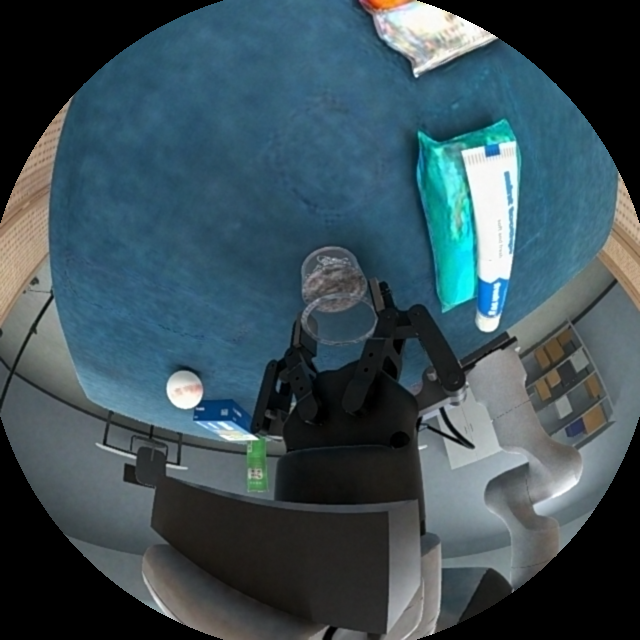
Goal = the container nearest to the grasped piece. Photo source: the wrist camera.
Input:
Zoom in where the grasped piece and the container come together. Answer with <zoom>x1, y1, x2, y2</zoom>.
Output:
<zoom>250, 220, 380, 350</zoom>
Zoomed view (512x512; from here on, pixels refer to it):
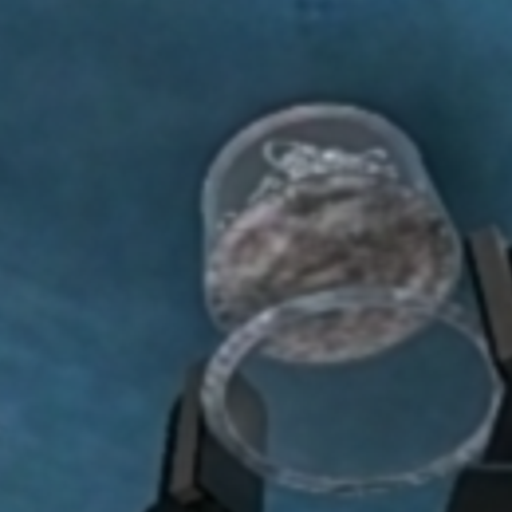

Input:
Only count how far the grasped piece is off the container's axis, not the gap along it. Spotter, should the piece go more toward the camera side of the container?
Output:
No

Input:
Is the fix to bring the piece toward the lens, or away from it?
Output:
Away from the lens, 3.0 mm.

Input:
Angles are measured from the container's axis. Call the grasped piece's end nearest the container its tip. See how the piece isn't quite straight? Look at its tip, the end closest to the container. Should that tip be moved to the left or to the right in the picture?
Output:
Left

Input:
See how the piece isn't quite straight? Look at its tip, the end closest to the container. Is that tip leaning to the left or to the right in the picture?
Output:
Right

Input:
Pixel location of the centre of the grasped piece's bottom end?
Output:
(358, 381)

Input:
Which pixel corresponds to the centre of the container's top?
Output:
(333, 277)

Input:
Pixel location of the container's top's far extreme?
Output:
(352, 361)

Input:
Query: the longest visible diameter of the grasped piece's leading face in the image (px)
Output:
305 px

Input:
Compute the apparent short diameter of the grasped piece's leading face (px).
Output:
202 px

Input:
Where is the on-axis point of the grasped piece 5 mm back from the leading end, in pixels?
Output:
(360, 400)

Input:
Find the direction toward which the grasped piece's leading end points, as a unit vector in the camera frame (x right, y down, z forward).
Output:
[0.00, -0.76, 0.65]

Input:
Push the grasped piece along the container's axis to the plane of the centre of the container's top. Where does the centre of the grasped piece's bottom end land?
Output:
(332, 267)
